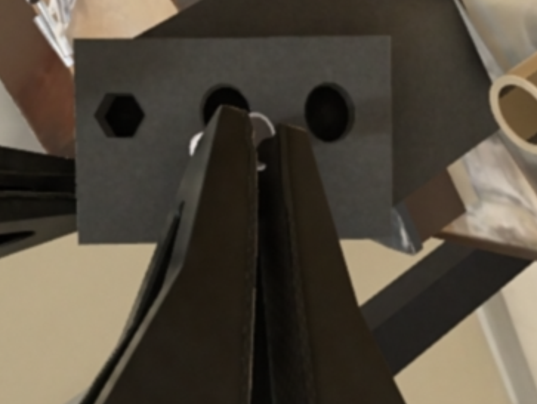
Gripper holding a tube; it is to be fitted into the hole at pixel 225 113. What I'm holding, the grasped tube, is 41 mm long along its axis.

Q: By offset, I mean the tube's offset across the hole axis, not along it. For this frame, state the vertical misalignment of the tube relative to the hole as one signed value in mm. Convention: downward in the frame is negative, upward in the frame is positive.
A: -7.3 mm
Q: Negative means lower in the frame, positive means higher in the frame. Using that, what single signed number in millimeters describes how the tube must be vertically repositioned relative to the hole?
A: +7.3 mm
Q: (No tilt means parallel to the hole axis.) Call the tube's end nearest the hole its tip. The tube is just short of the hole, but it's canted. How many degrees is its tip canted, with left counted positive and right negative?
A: +15.0°
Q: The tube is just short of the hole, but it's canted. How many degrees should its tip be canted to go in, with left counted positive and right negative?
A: -15.0°
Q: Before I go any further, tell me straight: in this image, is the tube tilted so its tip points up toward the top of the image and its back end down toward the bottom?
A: No
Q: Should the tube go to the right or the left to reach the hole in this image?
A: The right
